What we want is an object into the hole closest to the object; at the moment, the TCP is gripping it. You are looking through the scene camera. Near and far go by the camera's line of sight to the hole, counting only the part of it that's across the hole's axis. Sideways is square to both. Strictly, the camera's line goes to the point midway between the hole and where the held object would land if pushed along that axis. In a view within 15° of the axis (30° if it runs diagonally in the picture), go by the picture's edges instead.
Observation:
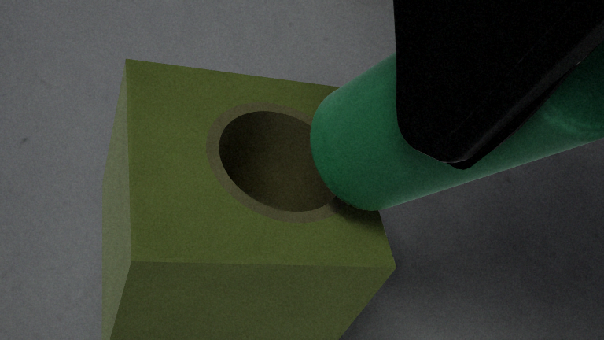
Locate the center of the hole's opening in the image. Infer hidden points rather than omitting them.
x=282, y=158
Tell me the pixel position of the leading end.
x=361, y=149
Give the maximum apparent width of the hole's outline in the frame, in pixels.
130 px
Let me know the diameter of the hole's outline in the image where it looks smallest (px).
91 px
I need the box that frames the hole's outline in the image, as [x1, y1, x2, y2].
[219, 111, 342, 211]
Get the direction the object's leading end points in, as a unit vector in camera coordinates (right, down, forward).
[-0.49, 0.24, 0.84]
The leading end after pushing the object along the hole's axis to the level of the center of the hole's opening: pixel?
x=340, y=185
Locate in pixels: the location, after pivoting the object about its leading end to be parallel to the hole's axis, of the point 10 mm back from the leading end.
x=378, y=120
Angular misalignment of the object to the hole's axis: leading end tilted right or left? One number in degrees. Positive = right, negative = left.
-19
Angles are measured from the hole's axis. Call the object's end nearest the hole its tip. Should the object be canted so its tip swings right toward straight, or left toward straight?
Right
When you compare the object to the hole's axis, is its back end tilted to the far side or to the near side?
near side
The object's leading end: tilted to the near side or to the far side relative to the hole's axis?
far side
